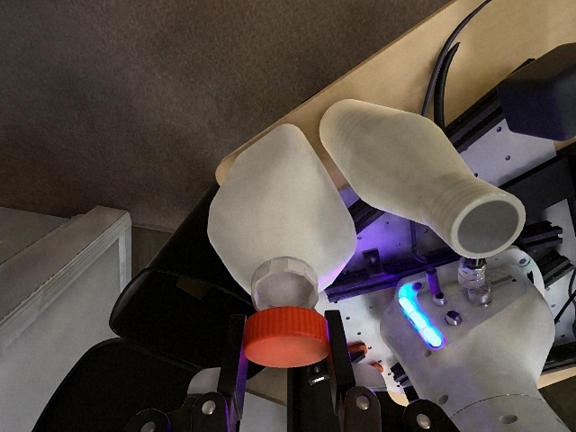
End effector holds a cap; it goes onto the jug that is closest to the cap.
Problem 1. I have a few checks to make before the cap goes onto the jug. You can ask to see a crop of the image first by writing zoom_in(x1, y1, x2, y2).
zoom_in(180, 250, 350, 420)
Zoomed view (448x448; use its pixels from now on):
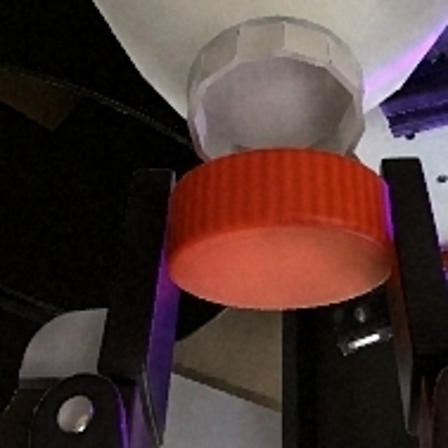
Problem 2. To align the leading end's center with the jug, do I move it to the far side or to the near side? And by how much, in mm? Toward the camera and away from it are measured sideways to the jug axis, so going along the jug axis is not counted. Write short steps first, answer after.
Leading end at (280, 197), jug at (277, 124)
Gap along the axis ≈ 11.5 mm
Pushed straight on, it lands at (279, 152)
Its miss has a component of 27.7 px to the far side
Scale that way ≈ 4.03 px/mm
Offset = 27.7 / 4.03 = 6.9 mm
Final answer: 6.9 mm to the near side
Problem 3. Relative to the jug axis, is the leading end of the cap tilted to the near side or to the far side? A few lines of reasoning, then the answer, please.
Leading end at (280, 197)
10 mm back along its center line: (281, 254)
If it were straight, that would be at (281, 242)
The difference has a component of 14.0 px to the far side
At about 4.2 px/mm, that's 14.0 / 4.2 = 3.3 mm
Its tail end leans asin(3.3 / 10) = 19° that way, so its leading end points to the near side
Final answer: near side
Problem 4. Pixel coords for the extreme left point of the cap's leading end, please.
(170, 199)
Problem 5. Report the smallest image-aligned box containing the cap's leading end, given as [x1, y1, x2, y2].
[169, 143, 389, 241]
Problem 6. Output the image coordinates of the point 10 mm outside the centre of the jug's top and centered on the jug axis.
(278, 162)
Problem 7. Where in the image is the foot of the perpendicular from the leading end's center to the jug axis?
(278, 168)
